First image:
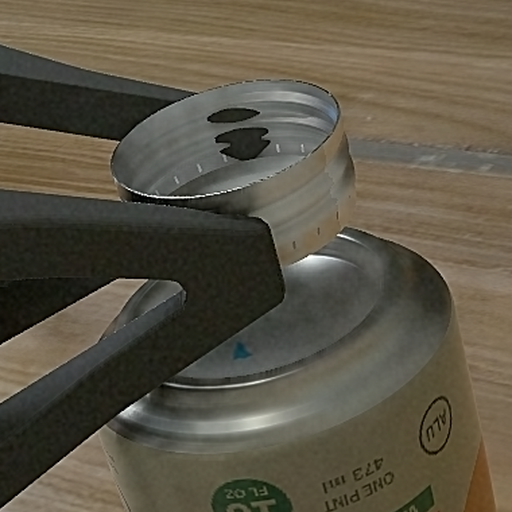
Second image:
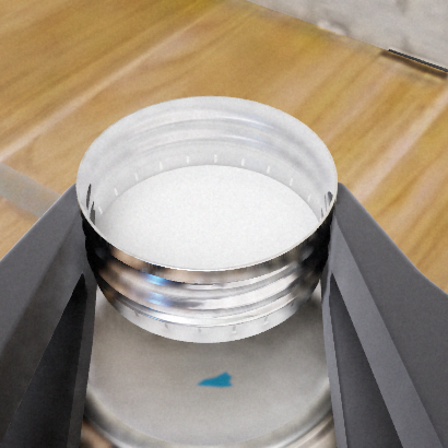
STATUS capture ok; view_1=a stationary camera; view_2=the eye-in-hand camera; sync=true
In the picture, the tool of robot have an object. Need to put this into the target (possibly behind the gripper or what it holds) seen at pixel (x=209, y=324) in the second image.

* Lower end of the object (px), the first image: [249, 223]
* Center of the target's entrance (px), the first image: [255, 299]
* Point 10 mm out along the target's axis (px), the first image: [241, 250]
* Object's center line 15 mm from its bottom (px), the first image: [227, 146]
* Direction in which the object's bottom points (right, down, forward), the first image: [0.23, 0.83, 0.51]
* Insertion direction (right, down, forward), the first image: [0.23, 0.84, 0.49]
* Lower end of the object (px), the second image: [208, 251]
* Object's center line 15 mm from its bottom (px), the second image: [207, 182]
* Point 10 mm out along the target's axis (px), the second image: [206, 285]
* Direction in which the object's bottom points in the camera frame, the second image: [0.00, 0.78, 0.63]
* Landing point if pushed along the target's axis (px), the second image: [211, 311]
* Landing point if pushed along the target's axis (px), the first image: [271, 297]
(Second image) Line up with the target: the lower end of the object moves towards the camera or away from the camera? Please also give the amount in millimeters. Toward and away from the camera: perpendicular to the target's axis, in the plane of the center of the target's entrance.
Towards, 3 mm
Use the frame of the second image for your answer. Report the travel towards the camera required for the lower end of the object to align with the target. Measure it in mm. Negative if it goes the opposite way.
3
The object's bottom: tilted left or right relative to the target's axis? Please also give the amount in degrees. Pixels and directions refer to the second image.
Left, 1.3 deg
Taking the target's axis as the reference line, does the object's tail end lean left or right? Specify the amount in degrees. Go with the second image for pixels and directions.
Right, 1.3 deg
